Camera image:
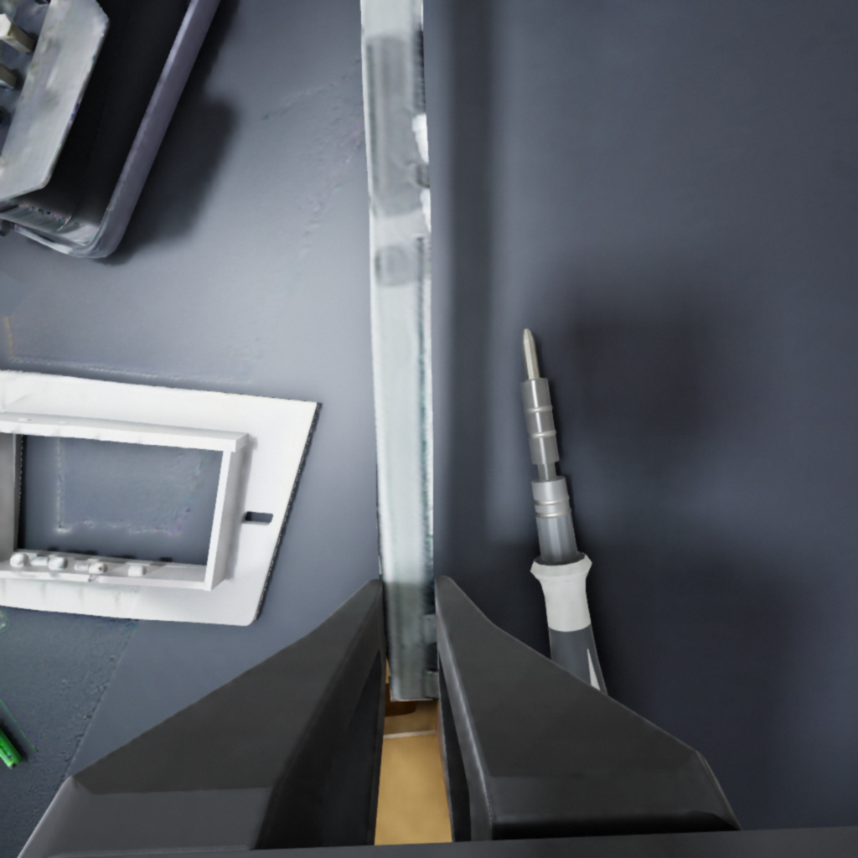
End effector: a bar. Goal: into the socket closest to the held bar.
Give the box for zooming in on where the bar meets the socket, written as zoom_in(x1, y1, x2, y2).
zoom_in(240, 490, 550, 800)
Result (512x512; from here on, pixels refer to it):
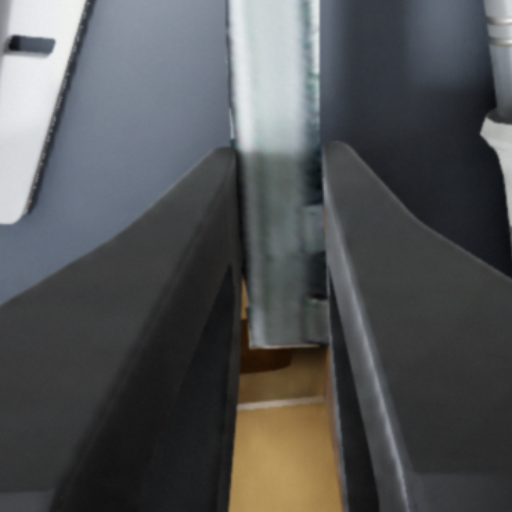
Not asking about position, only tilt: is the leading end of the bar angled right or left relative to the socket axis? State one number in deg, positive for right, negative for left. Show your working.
Leading end at [288, 324]
30 mm back along its center line: [279, 102]
If it were straight, that would be at [254, 99]
The difference has a component of 24.4 px right
At about 7.96 px/mm, that's 24.4 / 7.96 = 3.1 mm
Its rear end leans asin(3.1 / 30) = 6° that way, so its leading end points left
So: -6
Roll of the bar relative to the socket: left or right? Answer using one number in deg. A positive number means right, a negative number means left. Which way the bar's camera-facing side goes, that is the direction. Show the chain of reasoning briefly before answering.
Across its leading end, its midline runs from [248, 326] to [328, 322]
Matched to the socket, that would run from [248, 324] to [328, 324]
So it's rolled about 6° right
So: 6
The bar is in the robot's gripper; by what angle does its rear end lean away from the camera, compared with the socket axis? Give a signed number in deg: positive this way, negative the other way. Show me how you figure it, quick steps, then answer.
If it were straight, the bar would be seen about 63° from end-on
It's seen about 58° from end-on
Its rear end leans 63 - 58 = 5° closer to the camera, so its leading end points farther from the camera
So: -5
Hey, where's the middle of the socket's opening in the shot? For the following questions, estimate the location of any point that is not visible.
[247, 344]
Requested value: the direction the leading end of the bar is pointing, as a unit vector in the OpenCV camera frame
[0.03, 0.99, 0.15]
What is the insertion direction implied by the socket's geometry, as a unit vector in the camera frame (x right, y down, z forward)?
[0.15, 0.99, 0.08]
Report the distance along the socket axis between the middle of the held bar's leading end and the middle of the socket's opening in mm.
1.8 mm
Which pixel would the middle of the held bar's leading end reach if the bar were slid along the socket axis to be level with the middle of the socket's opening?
[290, 337]
